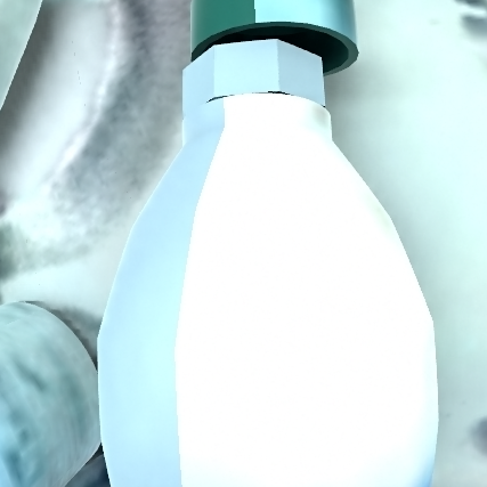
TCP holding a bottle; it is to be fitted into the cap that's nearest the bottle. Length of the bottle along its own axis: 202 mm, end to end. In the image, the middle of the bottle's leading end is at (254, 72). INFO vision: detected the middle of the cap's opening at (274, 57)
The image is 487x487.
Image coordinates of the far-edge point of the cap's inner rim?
(274, 80)
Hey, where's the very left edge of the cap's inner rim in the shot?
(200, 62)
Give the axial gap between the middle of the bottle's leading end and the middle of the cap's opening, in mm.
3.8
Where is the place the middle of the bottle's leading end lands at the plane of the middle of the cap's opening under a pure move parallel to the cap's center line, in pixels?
(253, 57)
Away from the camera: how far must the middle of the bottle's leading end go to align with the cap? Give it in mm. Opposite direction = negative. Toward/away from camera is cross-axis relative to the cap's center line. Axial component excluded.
0.3
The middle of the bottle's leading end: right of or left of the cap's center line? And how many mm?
4.3 mm left
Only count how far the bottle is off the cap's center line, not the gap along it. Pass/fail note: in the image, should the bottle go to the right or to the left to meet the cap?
To the right
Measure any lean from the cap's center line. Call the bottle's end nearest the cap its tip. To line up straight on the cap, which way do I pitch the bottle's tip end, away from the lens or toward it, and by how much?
Toward the lens, 6°
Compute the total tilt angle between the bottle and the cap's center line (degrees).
6
